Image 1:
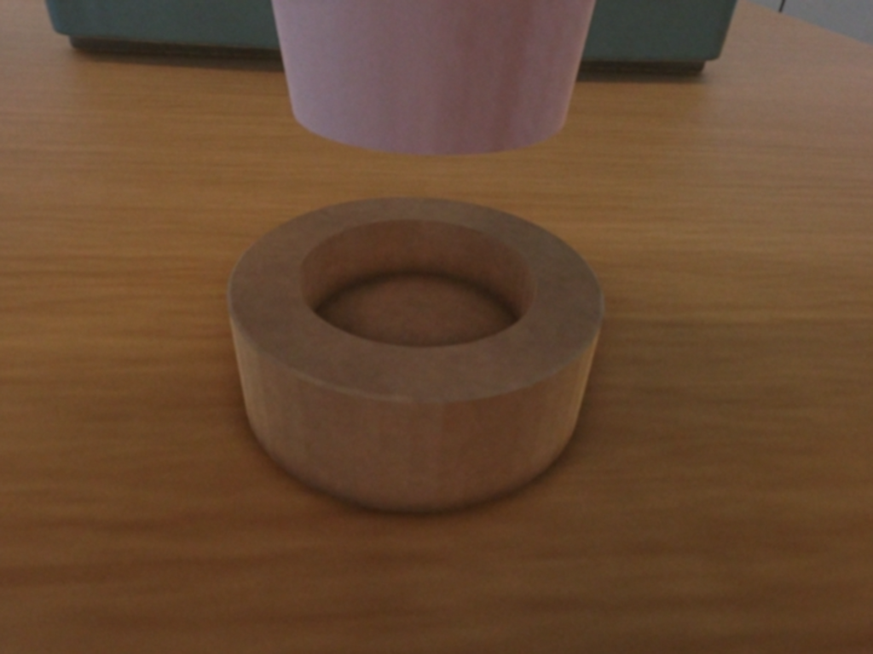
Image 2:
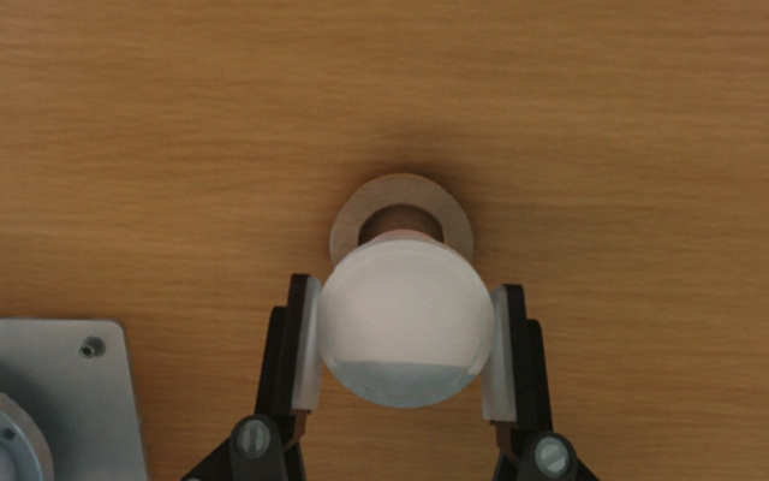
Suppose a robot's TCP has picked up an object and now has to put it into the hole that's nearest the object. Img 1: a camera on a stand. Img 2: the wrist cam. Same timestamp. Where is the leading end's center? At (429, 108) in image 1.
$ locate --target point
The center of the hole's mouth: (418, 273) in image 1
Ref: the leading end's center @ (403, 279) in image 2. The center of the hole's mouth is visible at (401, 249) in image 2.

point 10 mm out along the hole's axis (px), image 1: (420, 229)
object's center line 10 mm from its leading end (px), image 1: (431, 43)
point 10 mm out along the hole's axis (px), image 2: (401, 254)
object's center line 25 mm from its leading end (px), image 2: (403, 299)
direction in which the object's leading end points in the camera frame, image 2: [0.04, -0.21, 0.98]
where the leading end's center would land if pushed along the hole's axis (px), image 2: (402, 257)
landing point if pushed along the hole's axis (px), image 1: (421, 285)

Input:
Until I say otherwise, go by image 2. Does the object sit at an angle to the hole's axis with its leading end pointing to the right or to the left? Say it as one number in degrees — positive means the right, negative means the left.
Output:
1

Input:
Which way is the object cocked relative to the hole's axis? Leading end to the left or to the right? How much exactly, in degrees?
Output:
1° right

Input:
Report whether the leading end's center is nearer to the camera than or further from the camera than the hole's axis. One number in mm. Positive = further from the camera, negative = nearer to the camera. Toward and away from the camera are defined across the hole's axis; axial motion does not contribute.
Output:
4

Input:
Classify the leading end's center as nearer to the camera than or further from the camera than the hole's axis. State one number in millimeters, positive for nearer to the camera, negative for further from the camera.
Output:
-4

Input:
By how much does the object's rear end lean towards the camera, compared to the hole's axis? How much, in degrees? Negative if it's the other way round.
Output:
1

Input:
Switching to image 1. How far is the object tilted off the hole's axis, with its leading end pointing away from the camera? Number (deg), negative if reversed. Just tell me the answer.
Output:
-1
